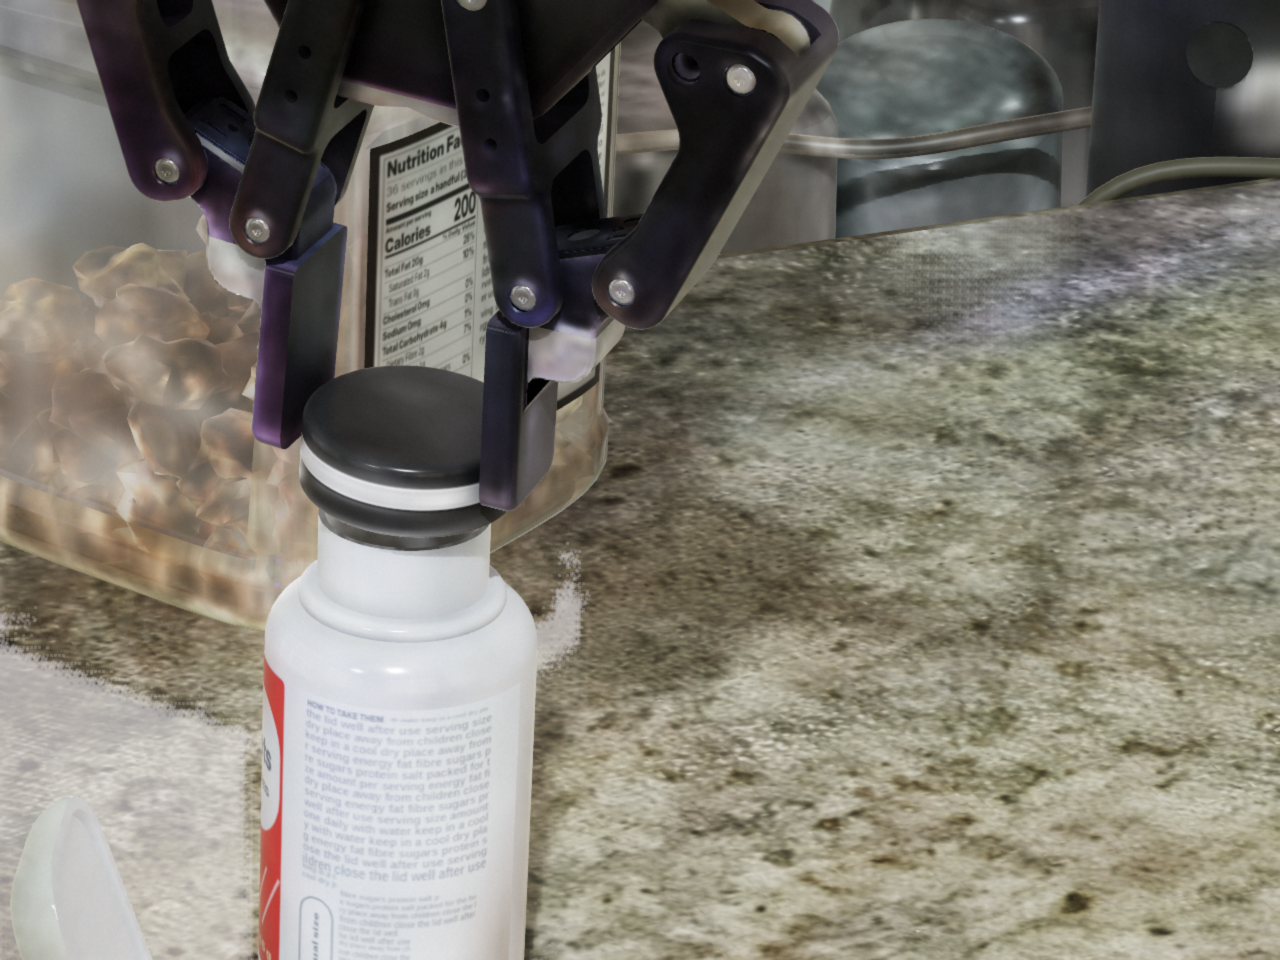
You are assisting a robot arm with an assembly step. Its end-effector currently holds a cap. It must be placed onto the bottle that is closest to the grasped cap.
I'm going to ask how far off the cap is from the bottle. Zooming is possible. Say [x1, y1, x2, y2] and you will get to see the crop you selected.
[190, 280, 560, 650]
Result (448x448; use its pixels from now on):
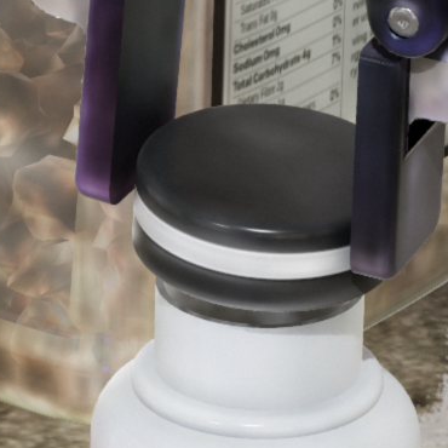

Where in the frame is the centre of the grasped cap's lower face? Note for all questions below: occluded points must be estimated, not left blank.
(265, 246)

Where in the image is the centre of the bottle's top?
(261, 282)

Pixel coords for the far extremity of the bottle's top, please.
(262, 238)

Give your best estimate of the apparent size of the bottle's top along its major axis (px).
209 px

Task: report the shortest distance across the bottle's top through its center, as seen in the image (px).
88 px

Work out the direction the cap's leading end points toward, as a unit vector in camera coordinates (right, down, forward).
[-0.09, 0.87, 0.49]

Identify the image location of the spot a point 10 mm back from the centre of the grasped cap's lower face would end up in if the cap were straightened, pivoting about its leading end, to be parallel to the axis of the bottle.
(266, 185)

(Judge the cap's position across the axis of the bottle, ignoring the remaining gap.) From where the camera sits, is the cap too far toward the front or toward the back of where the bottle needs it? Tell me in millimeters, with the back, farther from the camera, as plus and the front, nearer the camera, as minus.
-4 mm

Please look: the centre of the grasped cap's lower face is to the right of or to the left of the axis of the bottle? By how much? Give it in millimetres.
0 mm

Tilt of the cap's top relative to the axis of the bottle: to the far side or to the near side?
Near side

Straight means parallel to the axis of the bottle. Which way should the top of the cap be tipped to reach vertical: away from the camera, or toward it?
away

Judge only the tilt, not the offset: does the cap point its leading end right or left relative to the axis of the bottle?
Left

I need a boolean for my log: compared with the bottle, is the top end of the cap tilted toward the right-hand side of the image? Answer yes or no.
yes
